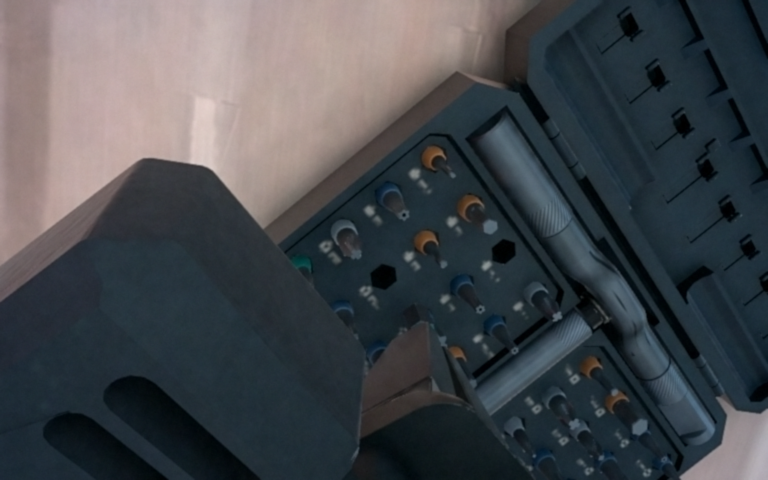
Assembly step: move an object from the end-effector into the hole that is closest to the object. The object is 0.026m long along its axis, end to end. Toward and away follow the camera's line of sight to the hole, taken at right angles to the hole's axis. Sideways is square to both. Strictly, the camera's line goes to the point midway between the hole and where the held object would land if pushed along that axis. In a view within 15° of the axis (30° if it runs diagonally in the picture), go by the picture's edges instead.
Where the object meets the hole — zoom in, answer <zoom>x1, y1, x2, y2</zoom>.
<zoom>350, 250, 480, 380</zoom>
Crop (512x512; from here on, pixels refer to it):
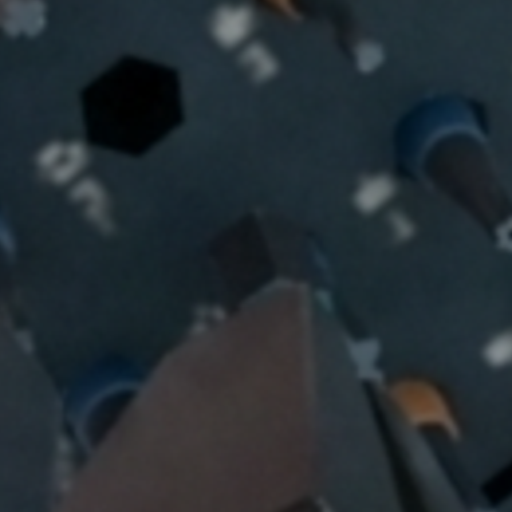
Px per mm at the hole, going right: 14.5
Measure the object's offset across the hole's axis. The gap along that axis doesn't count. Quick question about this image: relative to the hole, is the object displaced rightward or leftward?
It's displaced rightward.
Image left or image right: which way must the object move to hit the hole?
Image left
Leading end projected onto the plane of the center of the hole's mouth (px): [211, 180]
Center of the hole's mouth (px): [132, 106]
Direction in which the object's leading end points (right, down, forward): [-0.15, -0.42, 0.89]
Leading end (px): [256, 251]
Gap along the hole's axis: 11 mm
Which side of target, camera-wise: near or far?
Far.
